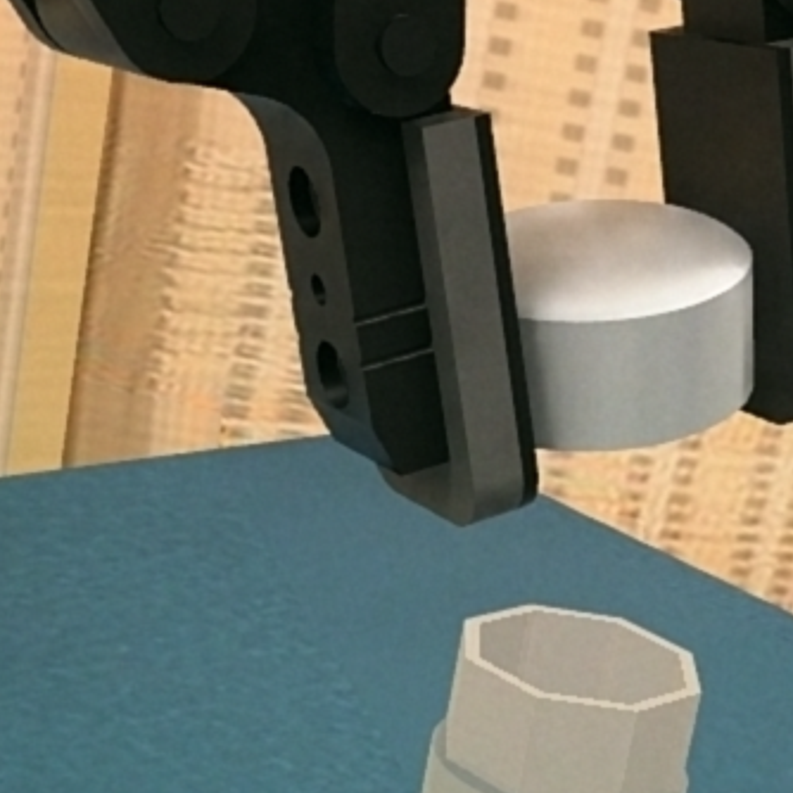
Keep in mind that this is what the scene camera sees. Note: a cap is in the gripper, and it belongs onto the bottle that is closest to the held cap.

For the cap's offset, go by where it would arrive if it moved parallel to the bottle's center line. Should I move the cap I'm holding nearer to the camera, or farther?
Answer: I should move it nearer.
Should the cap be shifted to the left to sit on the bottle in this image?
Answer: No
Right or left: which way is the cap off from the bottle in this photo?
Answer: It's off to the left.
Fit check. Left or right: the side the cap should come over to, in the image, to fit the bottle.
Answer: Right
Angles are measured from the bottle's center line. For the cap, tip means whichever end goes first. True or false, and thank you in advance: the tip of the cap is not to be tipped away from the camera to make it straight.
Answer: True
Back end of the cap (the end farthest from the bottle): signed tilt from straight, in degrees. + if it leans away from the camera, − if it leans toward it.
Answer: -10°
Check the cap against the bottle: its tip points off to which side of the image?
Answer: Right
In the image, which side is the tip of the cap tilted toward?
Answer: Right
